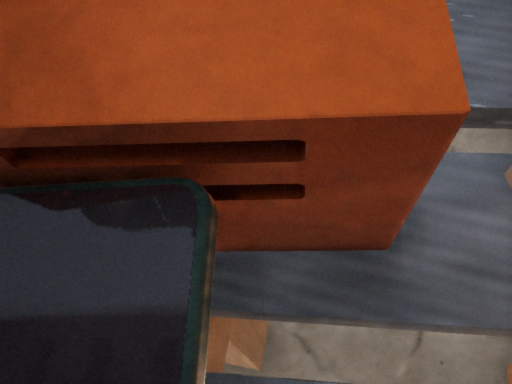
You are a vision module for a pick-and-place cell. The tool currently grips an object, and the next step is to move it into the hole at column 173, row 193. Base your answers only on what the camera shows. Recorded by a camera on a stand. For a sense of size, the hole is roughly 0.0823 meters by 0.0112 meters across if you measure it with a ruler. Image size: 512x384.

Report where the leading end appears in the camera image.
(89, 186)
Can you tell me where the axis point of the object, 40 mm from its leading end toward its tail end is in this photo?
(60, 325)
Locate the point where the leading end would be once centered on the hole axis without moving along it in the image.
(173, 199)
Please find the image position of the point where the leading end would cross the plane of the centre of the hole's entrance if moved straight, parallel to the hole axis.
(90, 181)
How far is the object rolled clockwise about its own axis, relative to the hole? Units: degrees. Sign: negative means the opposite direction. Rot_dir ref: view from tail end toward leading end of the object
-9
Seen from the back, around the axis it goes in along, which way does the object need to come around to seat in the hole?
Clockwise
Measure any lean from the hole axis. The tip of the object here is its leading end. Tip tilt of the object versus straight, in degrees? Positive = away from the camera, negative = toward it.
-3°
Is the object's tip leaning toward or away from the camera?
It's leaning toward the camera.
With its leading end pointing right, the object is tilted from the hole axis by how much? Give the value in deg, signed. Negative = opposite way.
1
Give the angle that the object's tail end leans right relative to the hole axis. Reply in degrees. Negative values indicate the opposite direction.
-1
